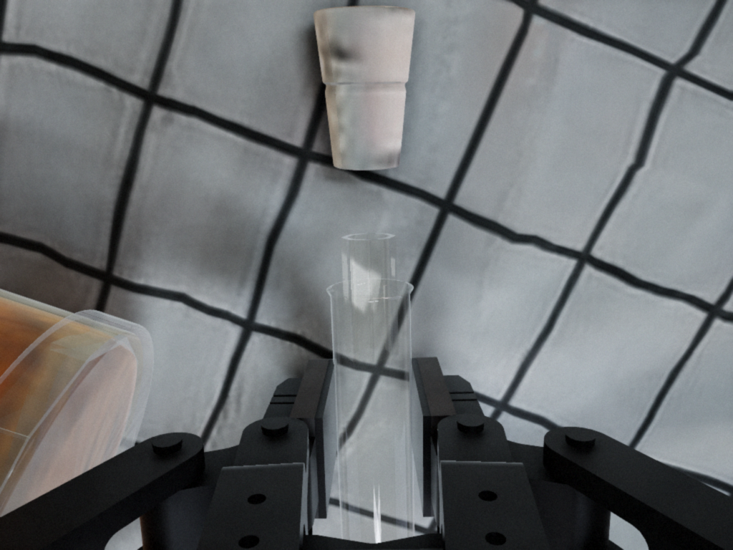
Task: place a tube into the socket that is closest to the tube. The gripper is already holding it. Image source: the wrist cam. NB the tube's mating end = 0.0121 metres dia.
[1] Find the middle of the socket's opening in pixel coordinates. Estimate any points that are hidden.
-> (366, 166)
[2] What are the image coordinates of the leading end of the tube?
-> (368, 236)
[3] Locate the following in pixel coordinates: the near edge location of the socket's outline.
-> (366, 170)
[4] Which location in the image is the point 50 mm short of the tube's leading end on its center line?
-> (374, 433)
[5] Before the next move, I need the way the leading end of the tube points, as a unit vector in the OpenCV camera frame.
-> [-0.03, -0.98, -0.20]
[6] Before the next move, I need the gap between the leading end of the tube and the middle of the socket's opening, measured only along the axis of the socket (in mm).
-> 16.8 mm
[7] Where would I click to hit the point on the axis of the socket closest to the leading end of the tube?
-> (367, 238)
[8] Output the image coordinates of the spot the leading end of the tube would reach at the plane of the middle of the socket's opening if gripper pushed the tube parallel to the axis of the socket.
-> (367, 164)
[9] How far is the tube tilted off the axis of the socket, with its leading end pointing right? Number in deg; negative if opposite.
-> -1
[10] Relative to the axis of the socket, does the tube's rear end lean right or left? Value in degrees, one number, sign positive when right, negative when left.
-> 1
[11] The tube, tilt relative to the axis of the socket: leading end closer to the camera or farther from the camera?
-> Farther
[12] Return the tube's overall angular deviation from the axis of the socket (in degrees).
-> 6°
